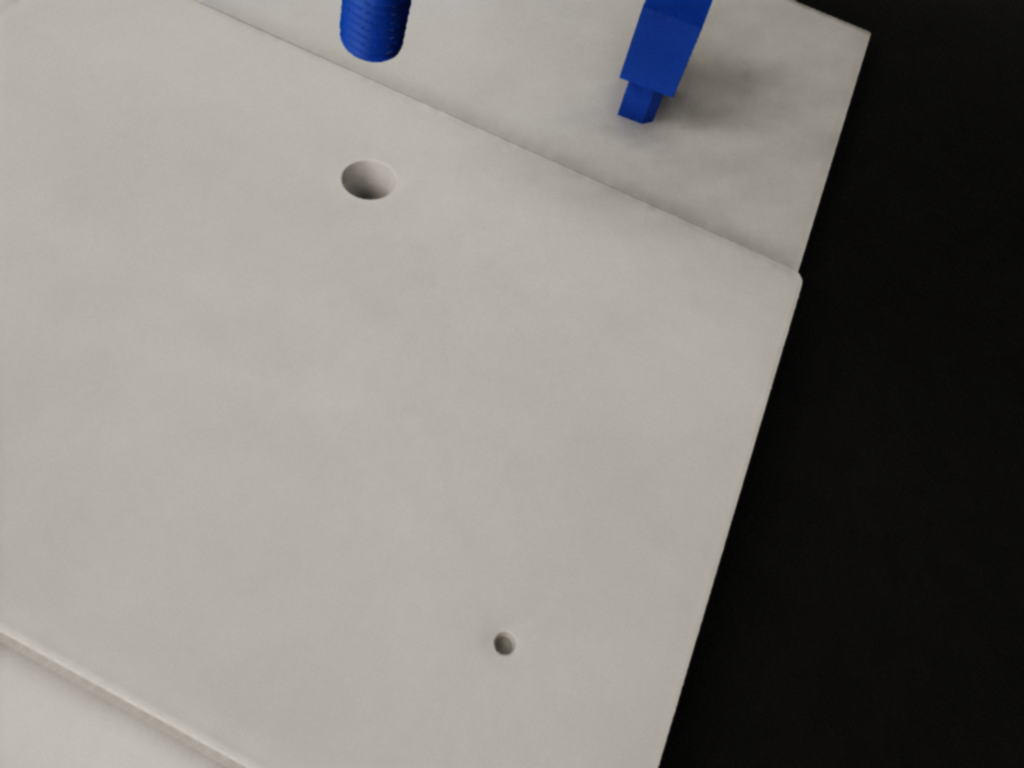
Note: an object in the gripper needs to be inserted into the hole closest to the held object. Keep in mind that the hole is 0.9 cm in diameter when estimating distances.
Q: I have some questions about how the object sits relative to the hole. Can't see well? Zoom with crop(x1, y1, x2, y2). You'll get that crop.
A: crop(260, 0, 610, 350)
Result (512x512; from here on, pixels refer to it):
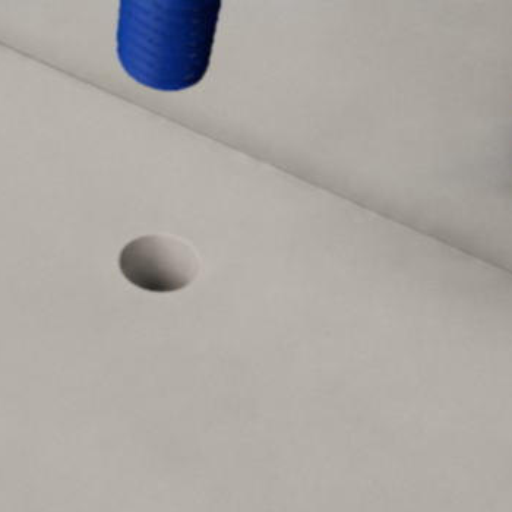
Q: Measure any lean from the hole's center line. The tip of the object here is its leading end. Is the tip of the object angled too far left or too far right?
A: Too far left
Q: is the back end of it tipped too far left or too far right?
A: right
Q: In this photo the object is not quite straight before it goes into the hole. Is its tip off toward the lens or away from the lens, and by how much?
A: Away from the lens, 12.0°
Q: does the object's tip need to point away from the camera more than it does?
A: no
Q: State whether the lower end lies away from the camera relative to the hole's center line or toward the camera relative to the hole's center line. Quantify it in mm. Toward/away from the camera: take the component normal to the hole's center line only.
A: Toward, 6 mm
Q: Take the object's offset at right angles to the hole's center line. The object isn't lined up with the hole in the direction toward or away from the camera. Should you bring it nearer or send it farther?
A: Farther
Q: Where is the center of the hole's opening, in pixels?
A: (159, 261)
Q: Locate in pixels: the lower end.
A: (162, 54)
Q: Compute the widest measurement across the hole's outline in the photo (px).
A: 78 px
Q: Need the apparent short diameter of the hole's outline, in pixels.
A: 56 px
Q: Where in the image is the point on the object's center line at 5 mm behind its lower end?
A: (169, 10)
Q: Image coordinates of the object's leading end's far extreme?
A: (163, 17)
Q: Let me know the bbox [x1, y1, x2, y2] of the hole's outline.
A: [120, 234, 198, 290]
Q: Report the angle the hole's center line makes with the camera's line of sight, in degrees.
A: 45.3°
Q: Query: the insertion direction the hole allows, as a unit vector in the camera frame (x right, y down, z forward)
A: [-0.16, 0.49, 0.86]
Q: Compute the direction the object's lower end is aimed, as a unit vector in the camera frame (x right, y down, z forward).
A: [-0.29, 0.30, 0.91]
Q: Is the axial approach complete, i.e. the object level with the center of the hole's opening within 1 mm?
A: No
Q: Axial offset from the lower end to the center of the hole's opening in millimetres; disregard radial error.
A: 31 mm
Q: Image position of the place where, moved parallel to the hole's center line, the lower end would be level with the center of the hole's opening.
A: (166, 299)
